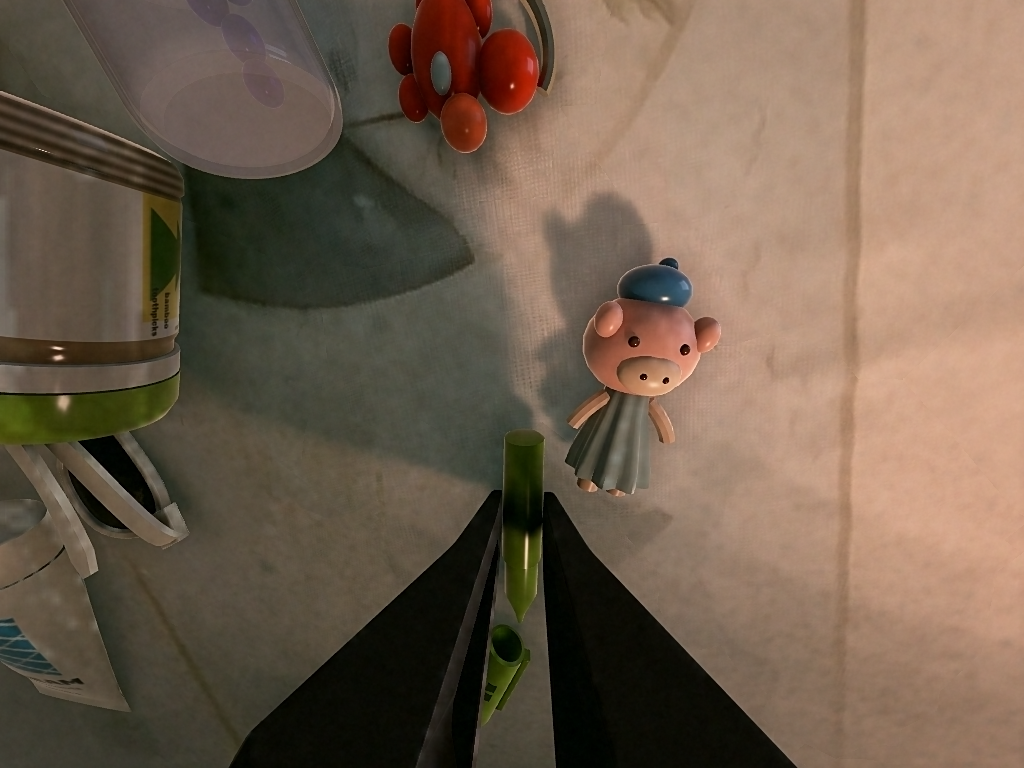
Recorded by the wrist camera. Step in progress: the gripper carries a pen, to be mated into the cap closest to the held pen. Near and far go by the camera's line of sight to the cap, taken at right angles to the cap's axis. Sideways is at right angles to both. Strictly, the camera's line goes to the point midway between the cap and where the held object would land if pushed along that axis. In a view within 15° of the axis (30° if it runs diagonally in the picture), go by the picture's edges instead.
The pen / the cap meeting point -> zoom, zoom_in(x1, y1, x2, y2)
zoom_in(450, 530, 620, 700)
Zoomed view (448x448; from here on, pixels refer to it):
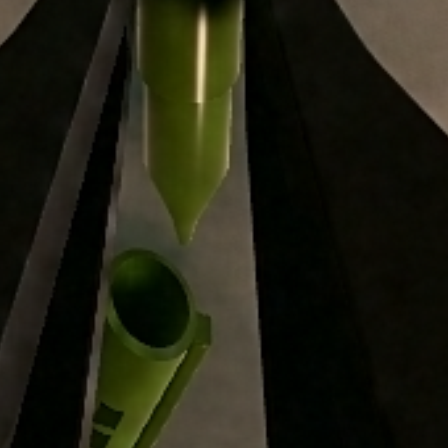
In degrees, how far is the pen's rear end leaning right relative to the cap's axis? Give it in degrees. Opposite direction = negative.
-20
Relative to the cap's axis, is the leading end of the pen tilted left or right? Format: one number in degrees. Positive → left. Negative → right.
-20
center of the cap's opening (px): [150, 300]
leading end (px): [184, 240]
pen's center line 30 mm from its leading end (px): [188, 68]
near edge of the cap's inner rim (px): [131, 335]
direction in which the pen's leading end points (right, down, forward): [-0.01, 0.97, 0.24]
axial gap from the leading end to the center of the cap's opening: 12.5 mm
